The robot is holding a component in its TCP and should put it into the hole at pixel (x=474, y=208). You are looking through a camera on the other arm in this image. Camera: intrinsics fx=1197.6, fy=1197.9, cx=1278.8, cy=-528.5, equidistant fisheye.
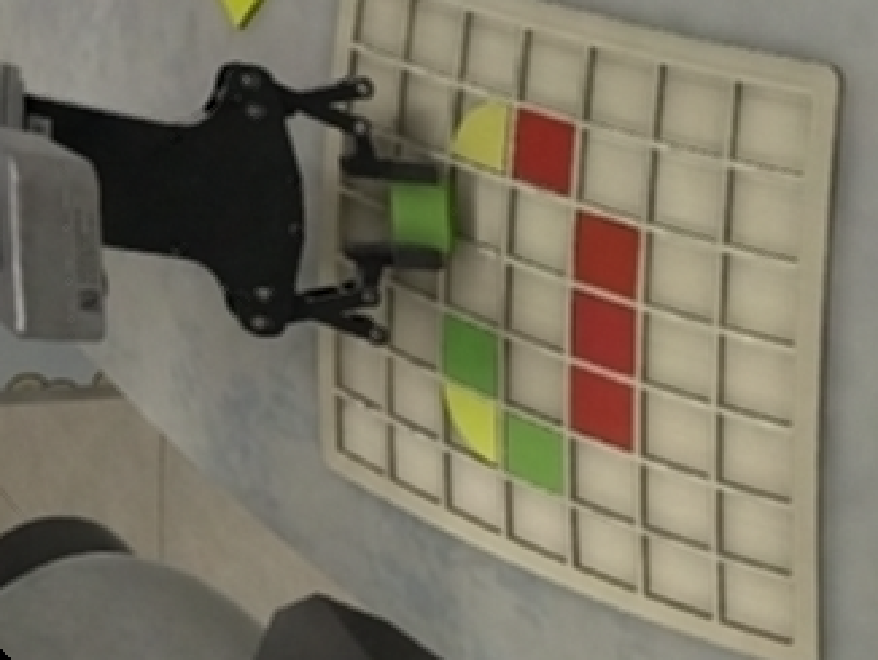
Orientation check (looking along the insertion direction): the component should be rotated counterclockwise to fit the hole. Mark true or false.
False
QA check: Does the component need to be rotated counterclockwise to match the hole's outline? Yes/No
No
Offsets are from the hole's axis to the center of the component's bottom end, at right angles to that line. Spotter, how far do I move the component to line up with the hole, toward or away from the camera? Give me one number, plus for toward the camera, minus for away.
+14.3 mm
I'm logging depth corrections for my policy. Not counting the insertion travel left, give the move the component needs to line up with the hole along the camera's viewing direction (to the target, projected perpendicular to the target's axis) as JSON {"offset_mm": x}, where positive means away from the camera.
{"offset_mm": -14.3}
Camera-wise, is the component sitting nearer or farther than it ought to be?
farther
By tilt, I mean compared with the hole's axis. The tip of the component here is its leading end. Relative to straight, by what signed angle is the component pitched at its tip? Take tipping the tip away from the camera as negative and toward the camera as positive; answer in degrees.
-6°
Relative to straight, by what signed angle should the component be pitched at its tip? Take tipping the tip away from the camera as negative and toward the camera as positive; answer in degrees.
+6°
